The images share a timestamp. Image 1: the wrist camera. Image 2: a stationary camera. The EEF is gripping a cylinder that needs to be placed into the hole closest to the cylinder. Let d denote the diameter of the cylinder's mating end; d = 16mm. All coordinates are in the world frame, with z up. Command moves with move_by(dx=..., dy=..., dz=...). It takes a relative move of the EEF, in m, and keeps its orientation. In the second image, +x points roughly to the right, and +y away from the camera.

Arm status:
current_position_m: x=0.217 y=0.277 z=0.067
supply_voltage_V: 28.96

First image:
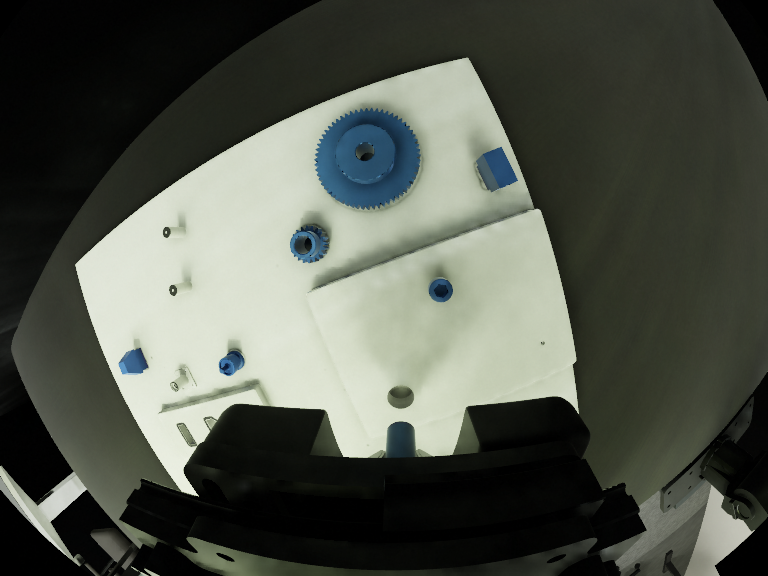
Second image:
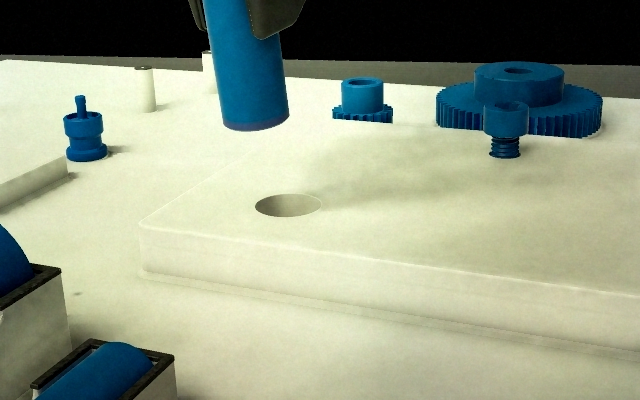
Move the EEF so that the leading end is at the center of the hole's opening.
move_by(dx=0.006, dy=0.007, dz=-0.024)
